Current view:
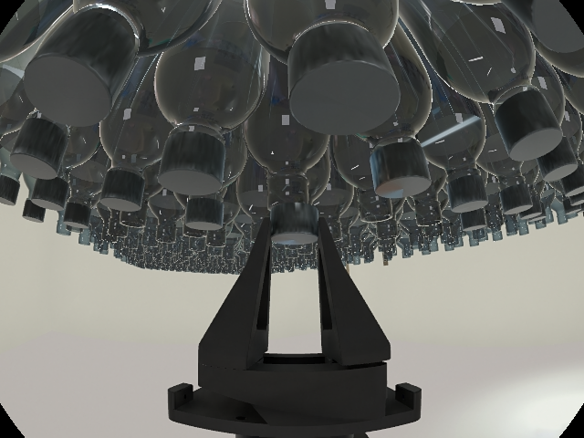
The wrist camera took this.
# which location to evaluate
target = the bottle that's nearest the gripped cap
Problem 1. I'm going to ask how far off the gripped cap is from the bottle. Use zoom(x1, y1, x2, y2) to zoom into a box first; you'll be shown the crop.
zoom(230, 170, 330, 270)
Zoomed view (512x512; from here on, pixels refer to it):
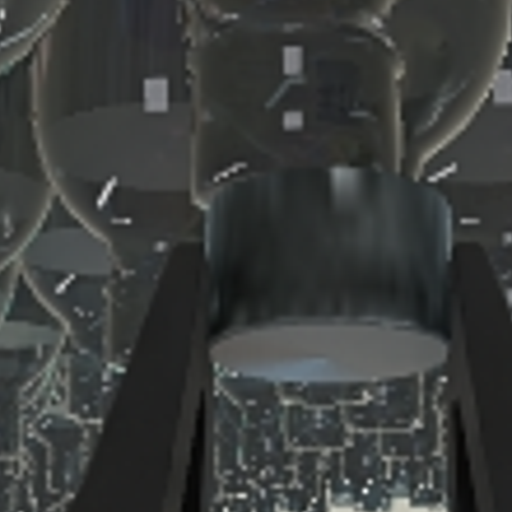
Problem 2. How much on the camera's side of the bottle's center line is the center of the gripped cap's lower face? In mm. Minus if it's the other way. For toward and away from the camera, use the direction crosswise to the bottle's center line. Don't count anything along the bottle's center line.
2
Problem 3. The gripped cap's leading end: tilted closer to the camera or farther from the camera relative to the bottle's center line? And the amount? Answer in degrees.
Farther, 4.5°
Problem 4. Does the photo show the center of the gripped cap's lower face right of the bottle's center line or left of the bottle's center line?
Right
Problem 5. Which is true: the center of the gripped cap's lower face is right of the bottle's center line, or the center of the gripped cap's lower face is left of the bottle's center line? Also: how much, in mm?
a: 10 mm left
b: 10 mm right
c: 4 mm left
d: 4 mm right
d
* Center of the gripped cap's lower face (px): (328, 214)
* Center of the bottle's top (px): (296, 199)
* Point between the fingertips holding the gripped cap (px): (328, 265)
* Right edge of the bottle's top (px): (401, 197)
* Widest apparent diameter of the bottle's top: 208 px
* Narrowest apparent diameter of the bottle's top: 61 px
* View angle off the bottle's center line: 72.8°
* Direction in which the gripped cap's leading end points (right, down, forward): [0.00, -0.94, 0.33]
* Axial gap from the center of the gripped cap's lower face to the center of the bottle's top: 2 mm
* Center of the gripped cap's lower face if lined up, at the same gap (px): (296, 218)
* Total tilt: 4.6°
